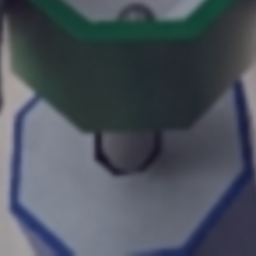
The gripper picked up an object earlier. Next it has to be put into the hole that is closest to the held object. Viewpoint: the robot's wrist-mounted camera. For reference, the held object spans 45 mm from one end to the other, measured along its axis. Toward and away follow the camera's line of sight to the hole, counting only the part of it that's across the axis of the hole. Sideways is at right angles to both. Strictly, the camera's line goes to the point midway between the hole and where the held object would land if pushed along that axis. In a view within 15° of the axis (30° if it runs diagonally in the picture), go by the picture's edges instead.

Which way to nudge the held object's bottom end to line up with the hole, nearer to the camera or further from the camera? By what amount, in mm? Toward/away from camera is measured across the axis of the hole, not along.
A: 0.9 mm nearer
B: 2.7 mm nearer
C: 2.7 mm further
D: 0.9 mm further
C
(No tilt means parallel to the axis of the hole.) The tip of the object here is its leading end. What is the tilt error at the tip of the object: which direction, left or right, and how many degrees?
Left, 13°
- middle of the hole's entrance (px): (128, 141)
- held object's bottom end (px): (127, 155)
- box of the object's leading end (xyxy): [105, 135, 150, 175]
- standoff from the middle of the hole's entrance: 1.3 mm
